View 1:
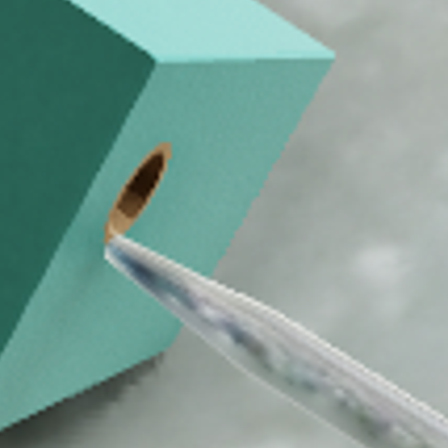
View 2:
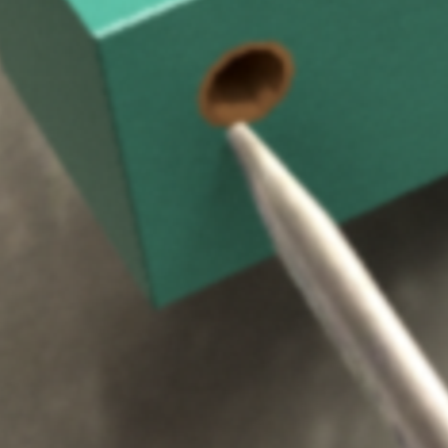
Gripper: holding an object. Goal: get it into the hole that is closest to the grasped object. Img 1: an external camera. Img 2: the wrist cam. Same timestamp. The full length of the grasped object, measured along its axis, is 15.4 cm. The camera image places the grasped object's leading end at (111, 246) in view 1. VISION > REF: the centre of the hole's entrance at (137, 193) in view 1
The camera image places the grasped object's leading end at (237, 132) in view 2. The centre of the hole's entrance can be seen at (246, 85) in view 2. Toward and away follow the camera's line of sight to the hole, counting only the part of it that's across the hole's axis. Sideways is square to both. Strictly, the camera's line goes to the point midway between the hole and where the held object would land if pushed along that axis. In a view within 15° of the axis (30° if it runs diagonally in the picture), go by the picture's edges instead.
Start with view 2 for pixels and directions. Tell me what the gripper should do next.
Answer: Tilt the object's back end 2.7 deg right and 3.3 deg farther from the camera, pivoting on its leading end. Shift the object 3.1 mm right and 3.4 mm closer to the camera. Then push it straight in.
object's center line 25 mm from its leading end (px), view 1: (380, 418)
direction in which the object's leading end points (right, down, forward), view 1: [-0.83, -0.54, 0.11]
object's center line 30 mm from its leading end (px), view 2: (394, 373)
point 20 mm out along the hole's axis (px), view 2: (363, 234)
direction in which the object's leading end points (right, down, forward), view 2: [-0.36, -0.52, 0.78]
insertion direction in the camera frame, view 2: [-0.42, -0.53, 0.74]
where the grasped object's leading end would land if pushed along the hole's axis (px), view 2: (233, 127)
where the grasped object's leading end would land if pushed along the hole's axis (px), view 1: (104, 242)
